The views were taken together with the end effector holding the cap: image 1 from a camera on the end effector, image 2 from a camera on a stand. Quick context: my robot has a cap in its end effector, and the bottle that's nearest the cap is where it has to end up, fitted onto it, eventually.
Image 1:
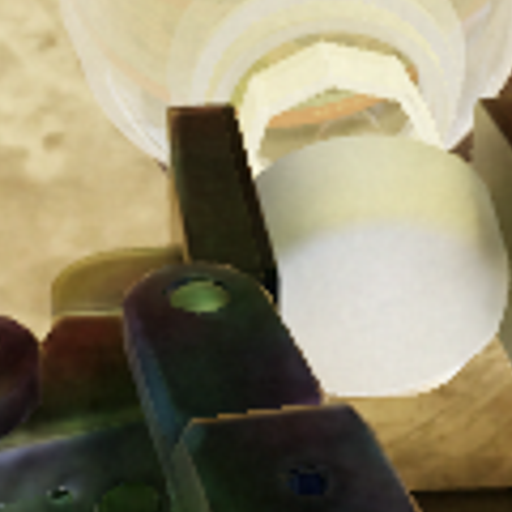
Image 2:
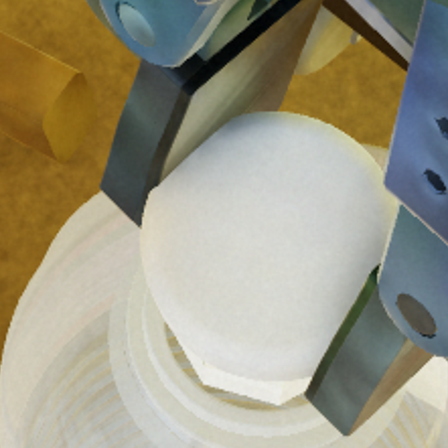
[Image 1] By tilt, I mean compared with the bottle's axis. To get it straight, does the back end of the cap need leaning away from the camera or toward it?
Toward the camera
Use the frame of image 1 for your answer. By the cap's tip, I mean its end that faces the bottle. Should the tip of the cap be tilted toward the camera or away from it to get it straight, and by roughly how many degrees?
Away from the camera, 10°
